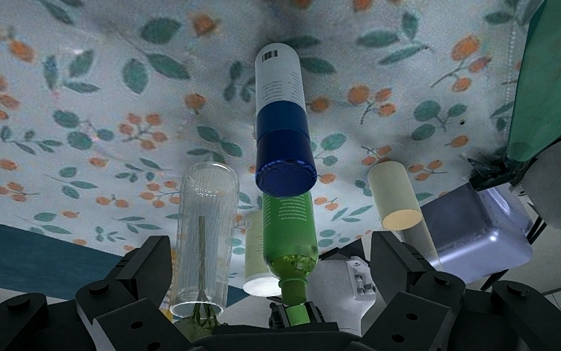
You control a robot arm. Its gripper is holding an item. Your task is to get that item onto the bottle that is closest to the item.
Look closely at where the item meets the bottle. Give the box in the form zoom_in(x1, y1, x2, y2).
zoom_in(240, 251, 340, 351)
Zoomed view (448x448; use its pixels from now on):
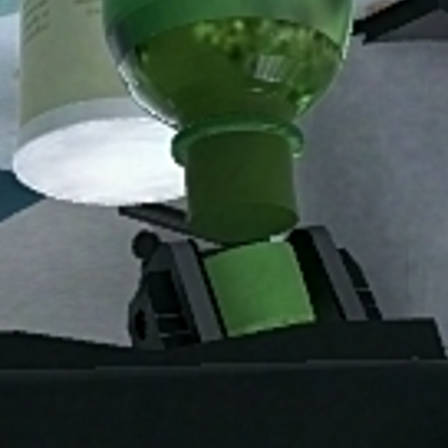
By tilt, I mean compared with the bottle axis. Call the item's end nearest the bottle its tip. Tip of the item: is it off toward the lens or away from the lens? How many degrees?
Toward the lens, 2.8°
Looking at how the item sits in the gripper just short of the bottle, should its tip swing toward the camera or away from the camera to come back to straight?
Its tip should swing 2.8° away from the camera.
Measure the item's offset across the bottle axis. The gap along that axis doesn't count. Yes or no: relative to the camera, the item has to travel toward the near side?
Yes
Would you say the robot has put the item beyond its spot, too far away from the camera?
Yes
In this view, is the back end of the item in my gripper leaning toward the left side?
No
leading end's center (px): (232, 266)
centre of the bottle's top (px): (242, 223)
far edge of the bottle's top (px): (244, 242)
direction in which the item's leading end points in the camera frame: [-0.28, -0.76, 0.58]
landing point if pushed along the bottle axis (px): (230, 231)
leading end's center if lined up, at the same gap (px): (245, 258)
